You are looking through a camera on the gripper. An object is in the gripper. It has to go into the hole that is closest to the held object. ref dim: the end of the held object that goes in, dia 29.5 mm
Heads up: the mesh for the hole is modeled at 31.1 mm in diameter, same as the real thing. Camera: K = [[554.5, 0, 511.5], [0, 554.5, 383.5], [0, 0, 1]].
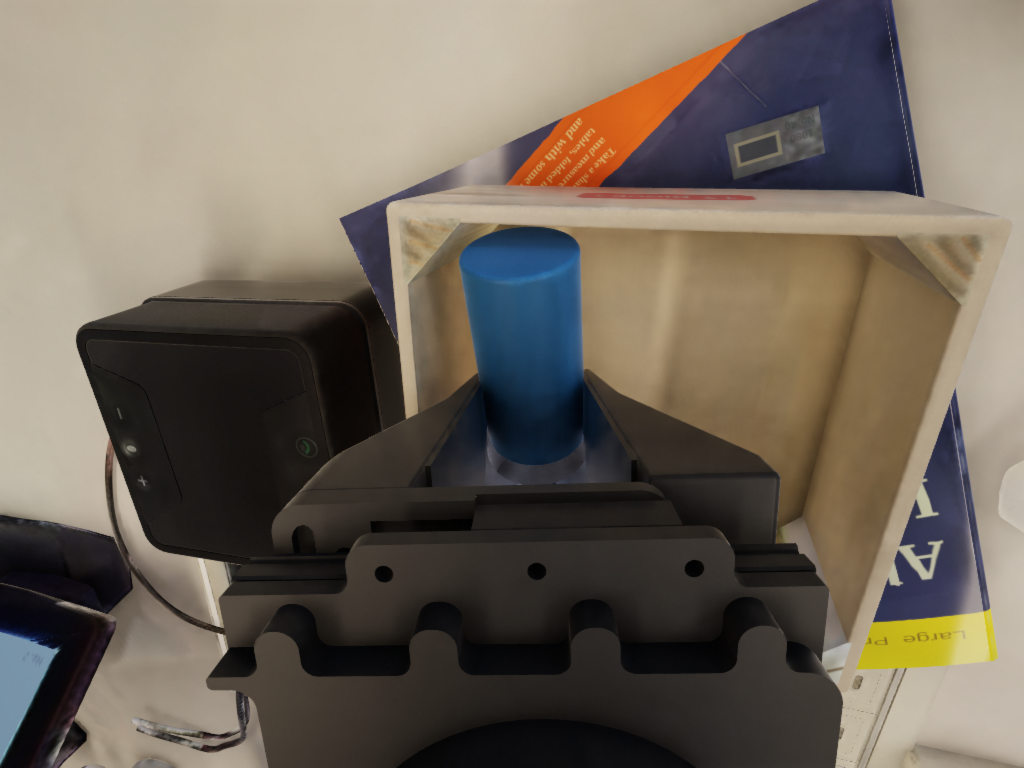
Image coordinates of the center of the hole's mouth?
(537, 444)
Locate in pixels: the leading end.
(537, 432)
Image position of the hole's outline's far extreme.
(533, 409)
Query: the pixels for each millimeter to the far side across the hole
2.5
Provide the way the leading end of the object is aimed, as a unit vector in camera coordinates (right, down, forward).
[0.10, 0.78, 0.62]
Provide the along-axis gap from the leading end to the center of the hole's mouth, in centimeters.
0.2 cm
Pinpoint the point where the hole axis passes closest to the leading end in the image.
(537, 439)
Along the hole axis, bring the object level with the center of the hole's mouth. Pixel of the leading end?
(537, 437)
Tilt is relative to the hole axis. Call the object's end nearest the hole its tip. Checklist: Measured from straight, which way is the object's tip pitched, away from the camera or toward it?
The tip is pitched 4° toward the camera.
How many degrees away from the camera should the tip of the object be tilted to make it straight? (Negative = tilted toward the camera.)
4°
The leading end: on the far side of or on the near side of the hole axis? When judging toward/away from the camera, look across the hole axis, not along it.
far side
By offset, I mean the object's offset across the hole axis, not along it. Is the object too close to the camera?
No.
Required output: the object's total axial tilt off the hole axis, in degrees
4 deg
